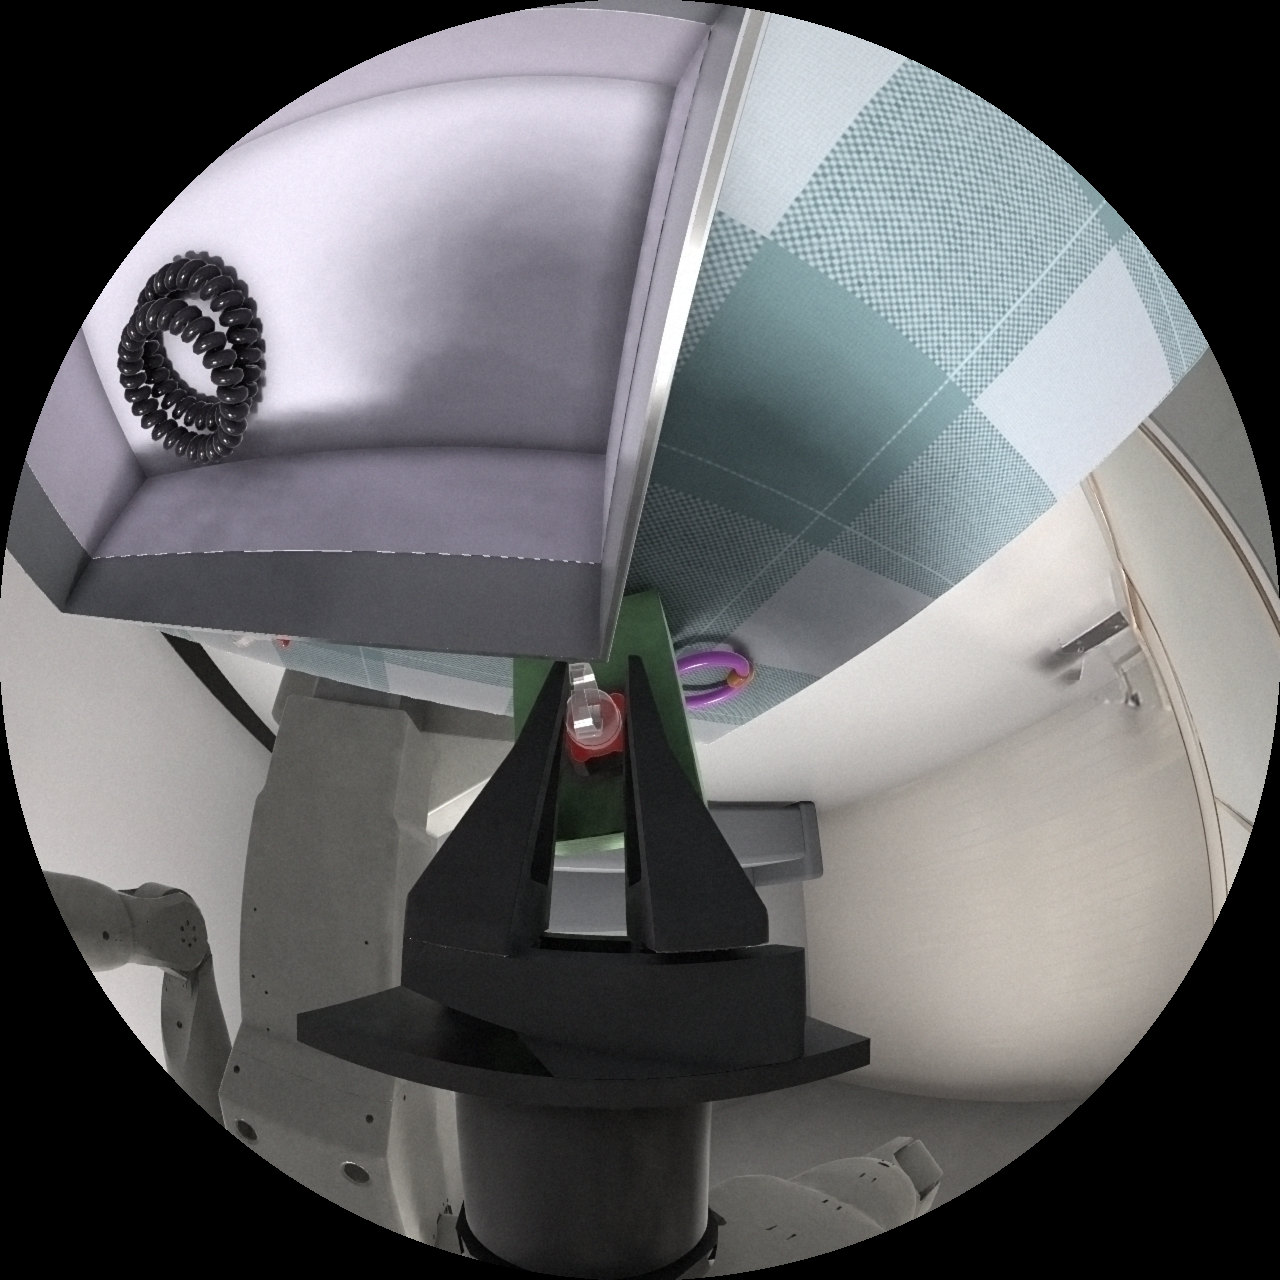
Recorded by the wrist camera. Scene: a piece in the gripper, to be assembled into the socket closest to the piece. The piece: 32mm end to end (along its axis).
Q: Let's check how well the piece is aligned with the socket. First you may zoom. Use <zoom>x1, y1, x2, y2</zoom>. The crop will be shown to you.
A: <zoom>500, 650, 670, 820</zoom>
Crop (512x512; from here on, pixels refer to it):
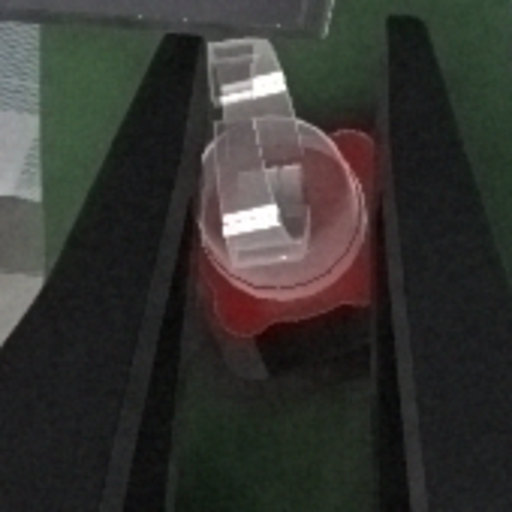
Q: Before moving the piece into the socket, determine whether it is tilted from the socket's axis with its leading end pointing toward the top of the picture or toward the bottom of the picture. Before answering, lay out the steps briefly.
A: Leading end at (290, 230)
30 mm back along its center line: (238, 116)
If it were straight, that would be at (187, 105)
The difference has a component of 12.8 px toward the bottom of the picture
At about 10.79 px/mm, that's 12.8 / 10.79 = 1.2 mm
Its rear end leans asin(1.2 / 30) = 2° that way, so its leading end points toward the top of the picture
Answer: Up
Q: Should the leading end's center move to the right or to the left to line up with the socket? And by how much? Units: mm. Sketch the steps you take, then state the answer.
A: Leading end at (290, 230), socket at (306, 246)
Gap along the axis ≈ 4.2 mm
Pushed straight in, it lands at (302, 244)
Its miss has a component of 3.8 px to the left
Scale that way ≈ 9.04 px/mm
Offset = 3.8 / 9.04 = 0.4 mm
Answer: Right, 0.4 mm
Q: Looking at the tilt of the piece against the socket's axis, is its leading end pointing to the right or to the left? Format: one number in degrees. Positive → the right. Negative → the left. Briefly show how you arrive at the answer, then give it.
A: Leading end at (290, 230)
30 mm back along its center line: (238, 116)
If it were straight, that would be at (187, 105)
The difference has a component of 51.2 px to the right
At about 11.22 px/mm, that's 51.2 / 11.22 = 4.6 mm
Its rear end leans asin(4.6 / 30) = 9° that way, so its leading end points to the left
Answer: -9
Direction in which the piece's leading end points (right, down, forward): [0.06, 0.49, 0.87]
